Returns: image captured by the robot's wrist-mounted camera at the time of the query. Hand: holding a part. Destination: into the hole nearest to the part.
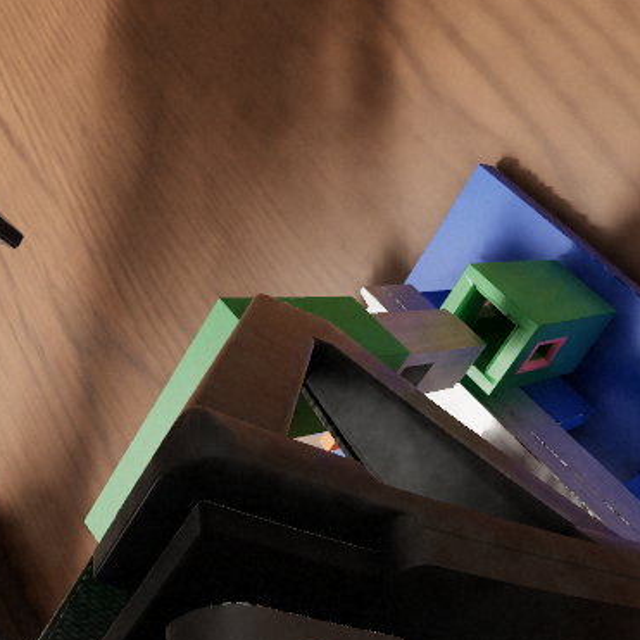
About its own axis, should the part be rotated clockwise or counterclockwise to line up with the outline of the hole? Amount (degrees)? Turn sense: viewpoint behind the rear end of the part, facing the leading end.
0°

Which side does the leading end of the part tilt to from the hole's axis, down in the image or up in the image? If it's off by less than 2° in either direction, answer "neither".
neither

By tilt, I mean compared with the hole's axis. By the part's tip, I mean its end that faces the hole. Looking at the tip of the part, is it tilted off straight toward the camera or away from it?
Away

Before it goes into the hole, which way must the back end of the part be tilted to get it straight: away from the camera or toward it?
The back end must be tilted 5° away from the camera.

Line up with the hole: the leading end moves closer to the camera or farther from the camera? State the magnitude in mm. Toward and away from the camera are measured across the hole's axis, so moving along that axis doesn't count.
2 mm farther

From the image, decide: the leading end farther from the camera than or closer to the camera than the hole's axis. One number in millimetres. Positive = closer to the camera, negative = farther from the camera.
2
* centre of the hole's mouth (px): (479, 329)
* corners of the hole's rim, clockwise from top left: (474, 285), (517, 325), (483, 373), (442, 333)
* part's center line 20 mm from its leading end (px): (419, 352)
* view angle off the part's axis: 28°
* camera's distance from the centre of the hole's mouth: 23.8 cm
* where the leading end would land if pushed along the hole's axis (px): (486, 342)
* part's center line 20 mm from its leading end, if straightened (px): (412, 354)
